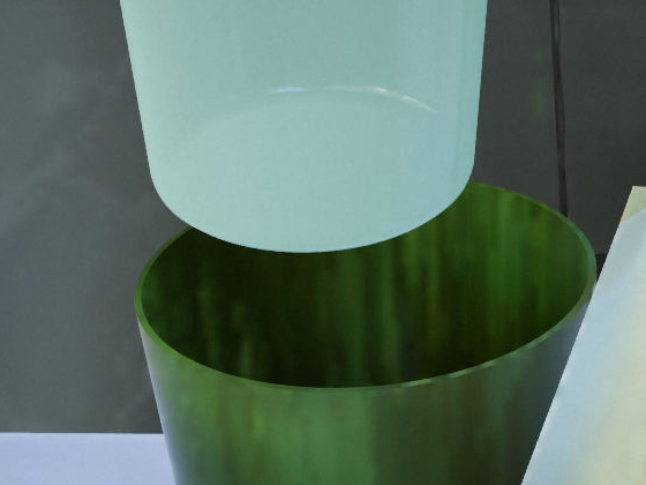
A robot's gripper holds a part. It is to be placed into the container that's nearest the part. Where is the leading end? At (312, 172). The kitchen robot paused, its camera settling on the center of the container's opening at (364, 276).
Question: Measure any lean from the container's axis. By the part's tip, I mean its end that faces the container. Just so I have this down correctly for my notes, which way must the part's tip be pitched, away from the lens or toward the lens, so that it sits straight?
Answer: Toward

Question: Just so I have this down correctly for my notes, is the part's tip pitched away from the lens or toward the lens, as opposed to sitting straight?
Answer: Away

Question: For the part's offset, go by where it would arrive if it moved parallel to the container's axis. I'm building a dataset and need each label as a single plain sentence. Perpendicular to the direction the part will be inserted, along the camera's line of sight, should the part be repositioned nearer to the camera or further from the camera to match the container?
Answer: It should be repositioned nearer to the camera.

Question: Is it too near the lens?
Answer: No

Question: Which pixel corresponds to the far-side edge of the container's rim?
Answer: (354, 181)

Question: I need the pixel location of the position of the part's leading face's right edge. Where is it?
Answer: (471, 163)

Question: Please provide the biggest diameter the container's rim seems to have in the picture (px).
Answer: 449

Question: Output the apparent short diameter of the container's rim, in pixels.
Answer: 206

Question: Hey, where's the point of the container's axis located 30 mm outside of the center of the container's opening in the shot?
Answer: (350, 113)

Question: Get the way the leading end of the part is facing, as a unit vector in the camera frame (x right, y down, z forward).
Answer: [0.03, 0.83, 0.56]

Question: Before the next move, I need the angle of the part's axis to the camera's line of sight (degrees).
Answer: 59

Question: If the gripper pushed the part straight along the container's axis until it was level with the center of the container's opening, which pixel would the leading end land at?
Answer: (322, 272)
